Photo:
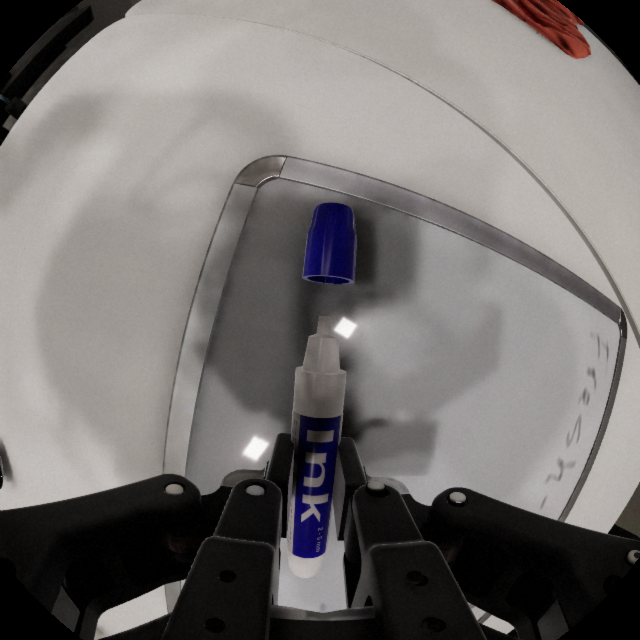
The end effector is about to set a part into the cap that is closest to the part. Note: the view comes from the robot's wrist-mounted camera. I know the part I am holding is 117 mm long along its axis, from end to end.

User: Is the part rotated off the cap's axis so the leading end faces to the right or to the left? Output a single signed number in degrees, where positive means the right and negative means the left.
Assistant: -1
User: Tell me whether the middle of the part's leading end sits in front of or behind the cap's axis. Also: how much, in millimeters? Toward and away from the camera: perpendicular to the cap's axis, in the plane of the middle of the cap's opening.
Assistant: Hard to tell from this view: somewhere between 10.0 mm in front and 0.0 mm. A closer look or another angle would help.
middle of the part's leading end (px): (325, 316)
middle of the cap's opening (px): (328, 280)
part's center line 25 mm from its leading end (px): (319, 388)
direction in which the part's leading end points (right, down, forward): [0.08, -1.00, 0.03]
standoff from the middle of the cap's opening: 12.9 mm
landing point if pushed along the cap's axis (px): (328, 278)
